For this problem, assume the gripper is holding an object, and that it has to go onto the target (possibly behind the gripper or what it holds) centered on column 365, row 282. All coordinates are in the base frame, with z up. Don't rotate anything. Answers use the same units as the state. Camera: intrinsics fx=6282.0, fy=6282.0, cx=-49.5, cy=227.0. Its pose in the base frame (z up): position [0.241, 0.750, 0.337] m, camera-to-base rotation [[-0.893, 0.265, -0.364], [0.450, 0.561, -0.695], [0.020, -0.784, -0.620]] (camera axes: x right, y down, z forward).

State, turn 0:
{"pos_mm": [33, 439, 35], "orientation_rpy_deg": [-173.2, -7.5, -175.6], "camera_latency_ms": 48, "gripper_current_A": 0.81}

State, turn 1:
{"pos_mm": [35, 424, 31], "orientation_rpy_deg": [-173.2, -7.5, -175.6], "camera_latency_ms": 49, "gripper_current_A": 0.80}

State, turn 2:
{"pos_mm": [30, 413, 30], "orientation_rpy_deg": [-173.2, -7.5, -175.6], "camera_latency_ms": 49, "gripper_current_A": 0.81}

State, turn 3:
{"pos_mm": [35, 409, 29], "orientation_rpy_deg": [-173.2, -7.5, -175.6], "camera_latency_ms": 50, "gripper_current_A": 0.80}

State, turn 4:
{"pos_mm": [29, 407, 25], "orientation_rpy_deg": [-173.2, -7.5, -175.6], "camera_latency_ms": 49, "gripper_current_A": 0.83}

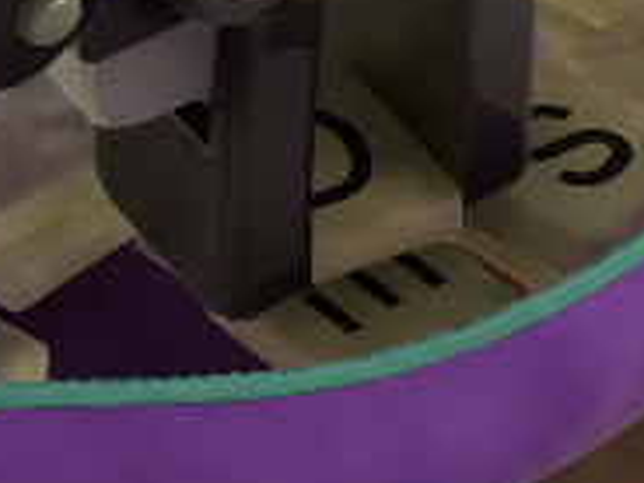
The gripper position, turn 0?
[33, 439, 35]
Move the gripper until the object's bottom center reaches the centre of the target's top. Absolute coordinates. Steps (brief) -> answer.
Now at [29, 407, 25]
Move by [-1, 7, -4]
x: 29 - 1 = 28
y: 407 + 7 = 414
z: 25 - 4 = 21
Answer: [28, 414, 21]
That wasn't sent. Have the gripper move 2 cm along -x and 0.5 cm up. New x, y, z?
[9, 407, 30]
